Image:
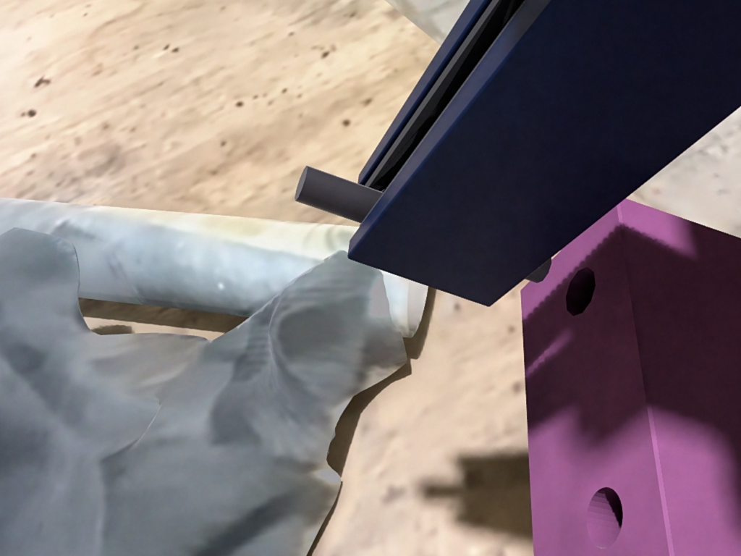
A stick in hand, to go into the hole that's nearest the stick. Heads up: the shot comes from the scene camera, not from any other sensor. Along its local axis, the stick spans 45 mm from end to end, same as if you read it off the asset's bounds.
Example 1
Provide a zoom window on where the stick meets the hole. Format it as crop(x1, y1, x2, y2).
crop(500, 220, 660, 380)
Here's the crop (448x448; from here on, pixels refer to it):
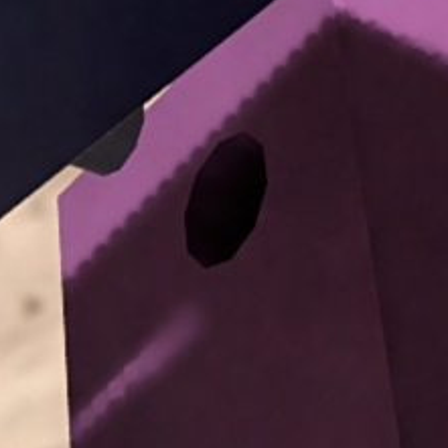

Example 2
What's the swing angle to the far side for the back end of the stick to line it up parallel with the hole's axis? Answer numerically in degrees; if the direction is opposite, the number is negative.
1

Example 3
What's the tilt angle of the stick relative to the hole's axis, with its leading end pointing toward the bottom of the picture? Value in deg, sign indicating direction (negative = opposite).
2

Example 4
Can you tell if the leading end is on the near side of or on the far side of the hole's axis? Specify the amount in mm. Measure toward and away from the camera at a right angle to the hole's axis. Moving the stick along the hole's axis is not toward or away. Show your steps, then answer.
Leading end at (118, 131), hole at (224, 199)
Gap along the axis ≈ 10.5 mm
Pushed straight in, it lands at (261, 175)
Its miss has a component of 27.9 px to the near side
Scale that way ≈ 8.07 px/mm
Offset = 27.9 / 8.07 = 3.5 mm
Answer: Near side, 3.5 mm
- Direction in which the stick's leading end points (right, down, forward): [0.92, 0.29, 0.27]
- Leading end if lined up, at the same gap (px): (83, 157)
